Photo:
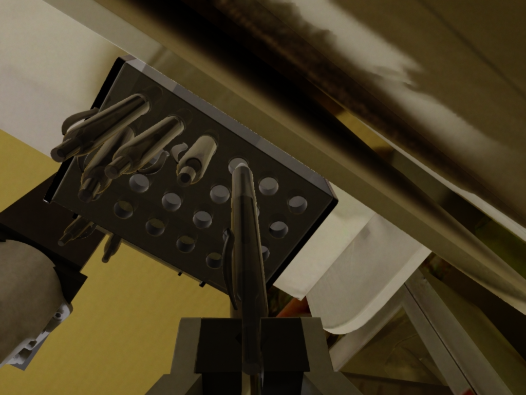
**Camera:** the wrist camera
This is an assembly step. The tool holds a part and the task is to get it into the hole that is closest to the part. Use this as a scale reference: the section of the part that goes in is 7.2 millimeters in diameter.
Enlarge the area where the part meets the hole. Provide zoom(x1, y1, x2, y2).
zoom(190, 110, 290, 210)
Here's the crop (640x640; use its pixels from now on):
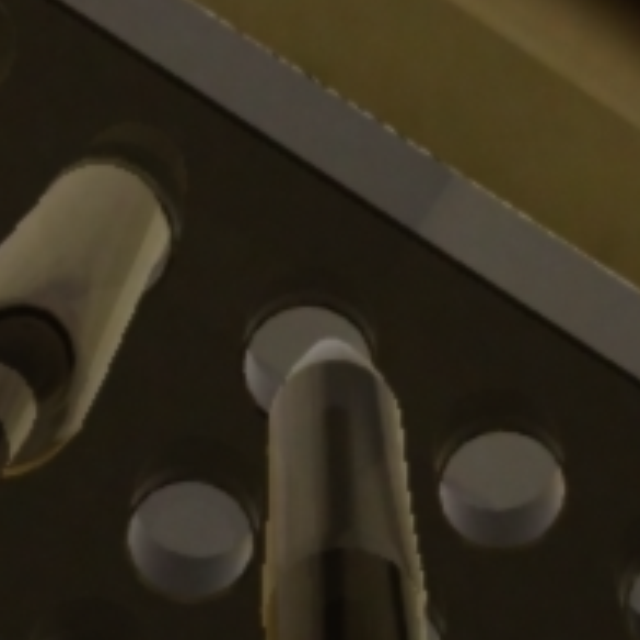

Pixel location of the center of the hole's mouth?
[308, 368]

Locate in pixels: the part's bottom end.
[331, 355]

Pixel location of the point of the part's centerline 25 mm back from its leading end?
[336, 459]

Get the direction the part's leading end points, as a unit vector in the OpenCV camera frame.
[-0.06, -0.39, 0.92]

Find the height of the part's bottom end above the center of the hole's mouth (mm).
2

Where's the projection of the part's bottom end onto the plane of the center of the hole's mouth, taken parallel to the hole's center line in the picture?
[331, 349]

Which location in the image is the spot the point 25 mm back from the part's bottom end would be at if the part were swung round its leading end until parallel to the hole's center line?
[330, 452]

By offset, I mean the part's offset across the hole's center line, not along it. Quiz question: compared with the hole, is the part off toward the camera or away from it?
Toward it

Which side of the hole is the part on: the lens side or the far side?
the lens side

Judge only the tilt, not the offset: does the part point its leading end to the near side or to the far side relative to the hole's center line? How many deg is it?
1° to the near side

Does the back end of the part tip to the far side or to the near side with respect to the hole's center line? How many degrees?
1° to the far side

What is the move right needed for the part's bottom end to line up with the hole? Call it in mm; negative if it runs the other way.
-2

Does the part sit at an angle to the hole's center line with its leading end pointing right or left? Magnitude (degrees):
1° left

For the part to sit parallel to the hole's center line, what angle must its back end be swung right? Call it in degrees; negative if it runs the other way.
-1
